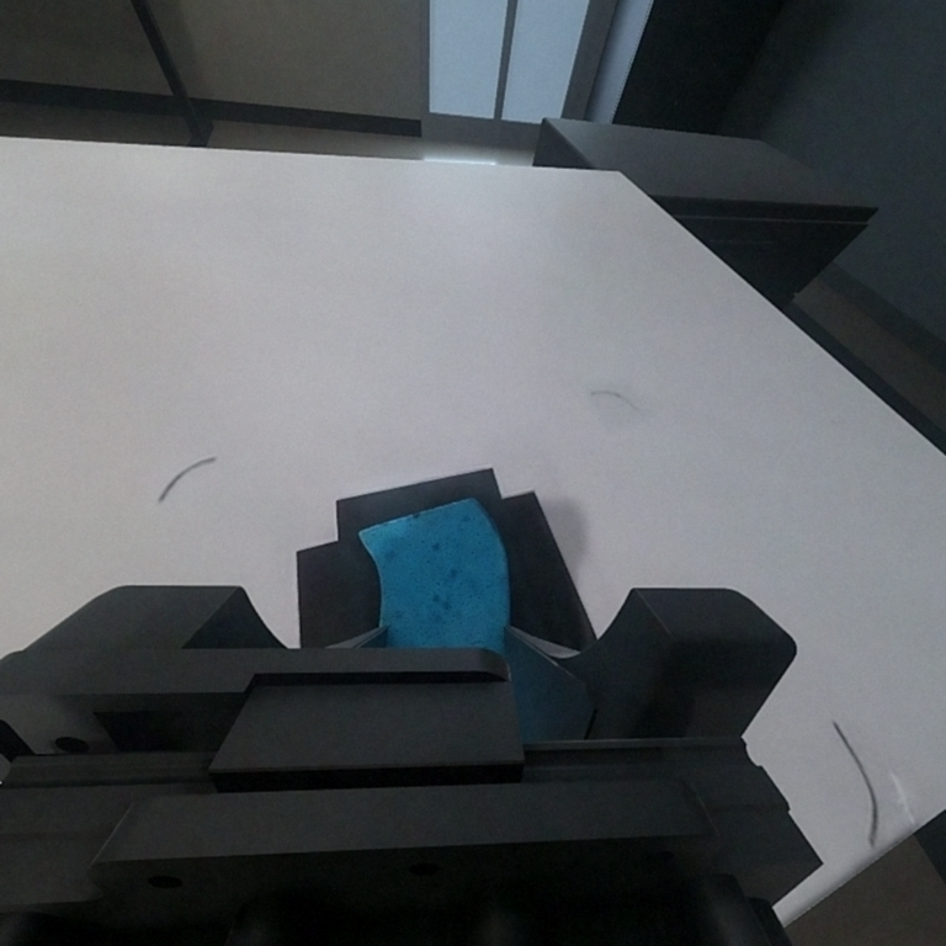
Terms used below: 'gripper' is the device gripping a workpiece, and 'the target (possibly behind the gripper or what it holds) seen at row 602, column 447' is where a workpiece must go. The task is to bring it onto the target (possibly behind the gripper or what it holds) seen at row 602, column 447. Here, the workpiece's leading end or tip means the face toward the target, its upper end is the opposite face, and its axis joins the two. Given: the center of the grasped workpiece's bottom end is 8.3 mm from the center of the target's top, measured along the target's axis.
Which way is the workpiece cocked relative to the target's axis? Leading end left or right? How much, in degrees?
right, 1°
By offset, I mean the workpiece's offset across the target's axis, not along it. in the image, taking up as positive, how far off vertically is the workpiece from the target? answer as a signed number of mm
-10.5 mm
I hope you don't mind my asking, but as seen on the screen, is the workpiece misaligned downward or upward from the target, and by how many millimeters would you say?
Downward, 10.5 mm
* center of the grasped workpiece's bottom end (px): (444, 622)
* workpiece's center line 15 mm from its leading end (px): (445, 618)
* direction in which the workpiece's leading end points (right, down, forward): [-0.10, 0.51, 0.85]
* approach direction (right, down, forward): [-0.12, 0.50, 0.86]
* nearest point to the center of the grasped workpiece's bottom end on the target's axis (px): (448, 600)
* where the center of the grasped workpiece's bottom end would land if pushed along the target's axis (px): (443, 623)
